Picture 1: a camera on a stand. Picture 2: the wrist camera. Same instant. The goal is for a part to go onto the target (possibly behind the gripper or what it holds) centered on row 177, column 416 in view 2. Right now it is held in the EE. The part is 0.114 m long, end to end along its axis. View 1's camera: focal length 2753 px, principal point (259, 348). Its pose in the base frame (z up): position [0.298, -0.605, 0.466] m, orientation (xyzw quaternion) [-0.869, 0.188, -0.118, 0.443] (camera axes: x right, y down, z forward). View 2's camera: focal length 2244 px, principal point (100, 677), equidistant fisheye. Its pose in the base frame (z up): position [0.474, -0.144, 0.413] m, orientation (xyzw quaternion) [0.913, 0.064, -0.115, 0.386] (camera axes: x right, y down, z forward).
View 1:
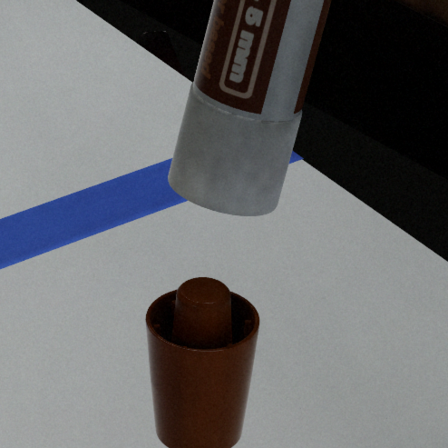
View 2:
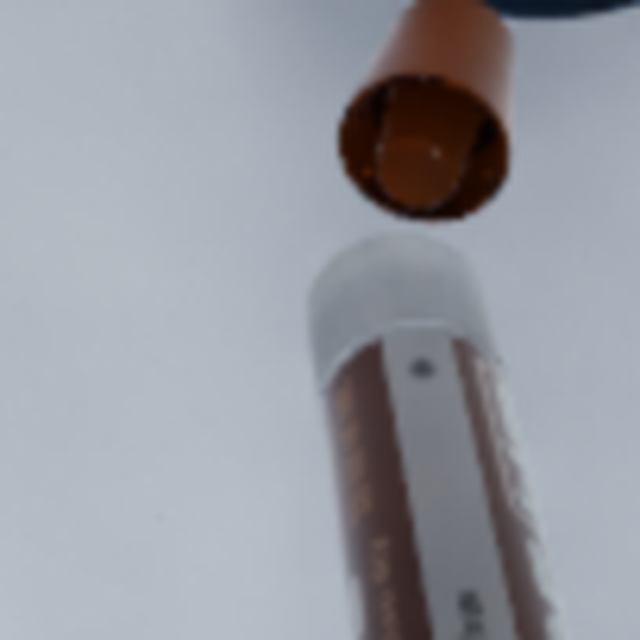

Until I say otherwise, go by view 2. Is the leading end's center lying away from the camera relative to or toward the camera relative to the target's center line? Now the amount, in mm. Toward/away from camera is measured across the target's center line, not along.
2.6 mm away
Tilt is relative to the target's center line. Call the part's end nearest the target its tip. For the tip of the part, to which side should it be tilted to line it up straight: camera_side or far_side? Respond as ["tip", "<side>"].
["tip", "camera_side"]
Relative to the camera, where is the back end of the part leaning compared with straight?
Toward the camera
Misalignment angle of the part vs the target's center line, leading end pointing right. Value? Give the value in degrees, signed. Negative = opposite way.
-14
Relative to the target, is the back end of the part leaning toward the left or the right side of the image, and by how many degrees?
Toward the right side, 14 degrees
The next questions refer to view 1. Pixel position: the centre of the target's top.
(203, 289)
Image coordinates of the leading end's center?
(222, 192)
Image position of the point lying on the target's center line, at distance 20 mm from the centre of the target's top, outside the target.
(207, 185)
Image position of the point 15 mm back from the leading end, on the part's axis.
(245, 105)
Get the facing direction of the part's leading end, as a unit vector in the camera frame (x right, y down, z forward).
[-0.24, 0.88, 0.41]
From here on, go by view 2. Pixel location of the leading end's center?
(396, 308)
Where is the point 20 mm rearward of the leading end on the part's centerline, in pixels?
(419, 428)
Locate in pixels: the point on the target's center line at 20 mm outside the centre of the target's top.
(385, 283)
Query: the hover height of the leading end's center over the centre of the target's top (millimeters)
20.0
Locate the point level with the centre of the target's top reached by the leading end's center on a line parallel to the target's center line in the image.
(426, 201)
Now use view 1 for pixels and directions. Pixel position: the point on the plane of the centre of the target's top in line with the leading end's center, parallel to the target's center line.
(218, 296)
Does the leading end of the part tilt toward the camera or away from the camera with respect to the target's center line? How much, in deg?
10° toward
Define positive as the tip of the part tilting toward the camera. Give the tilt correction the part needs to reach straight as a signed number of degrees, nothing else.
-10
